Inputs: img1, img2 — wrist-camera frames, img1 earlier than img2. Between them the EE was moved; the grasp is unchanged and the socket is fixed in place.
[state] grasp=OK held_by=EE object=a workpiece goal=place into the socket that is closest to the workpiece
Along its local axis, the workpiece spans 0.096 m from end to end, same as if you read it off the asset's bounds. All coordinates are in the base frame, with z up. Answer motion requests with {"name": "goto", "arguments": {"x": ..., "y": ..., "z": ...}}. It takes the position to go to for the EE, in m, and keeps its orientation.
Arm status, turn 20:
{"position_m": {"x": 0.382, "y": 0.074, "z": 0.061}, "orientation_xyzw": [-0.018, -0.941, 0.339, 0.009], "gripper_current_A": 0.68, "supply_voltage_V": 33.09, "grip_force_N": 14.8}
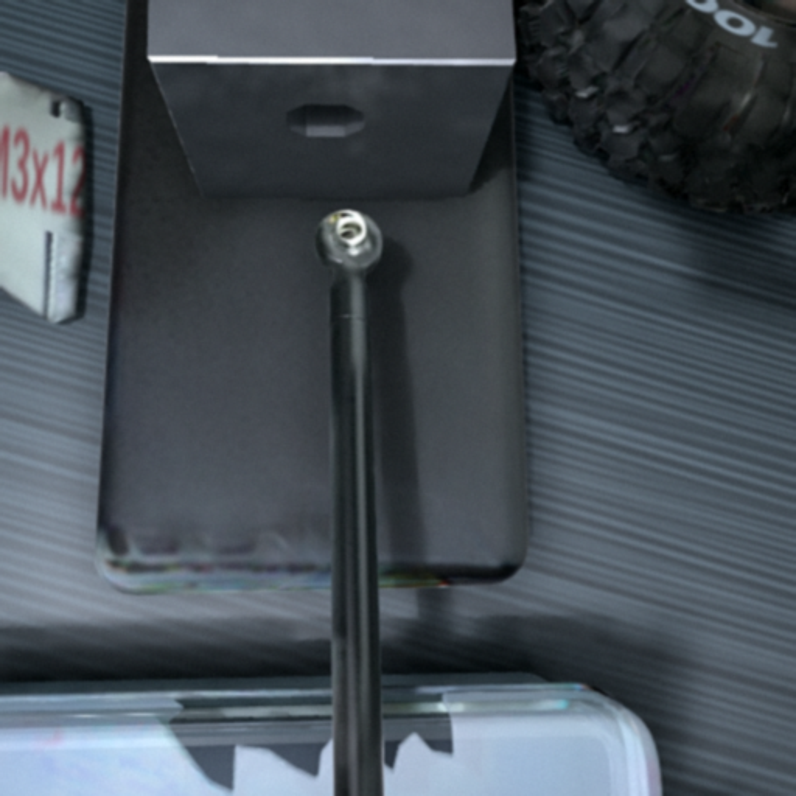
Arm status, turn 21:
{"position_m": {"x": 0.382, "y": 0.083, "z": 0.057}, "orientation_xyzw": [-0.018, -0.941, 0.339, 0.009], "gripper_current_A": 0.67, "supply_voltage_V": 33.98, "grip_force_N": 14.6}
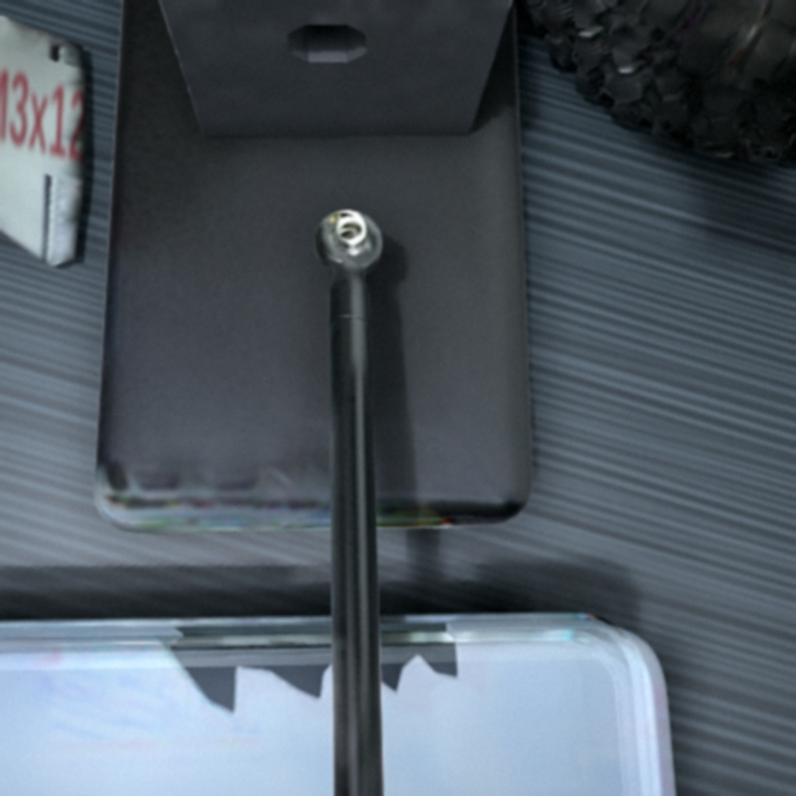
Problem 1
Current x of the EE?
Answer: 0.382
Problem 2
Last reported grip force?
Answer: 14.6 N
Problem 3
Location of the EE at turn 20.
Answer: {"x": 0.382, "y": 0.074, "z": 0.061}
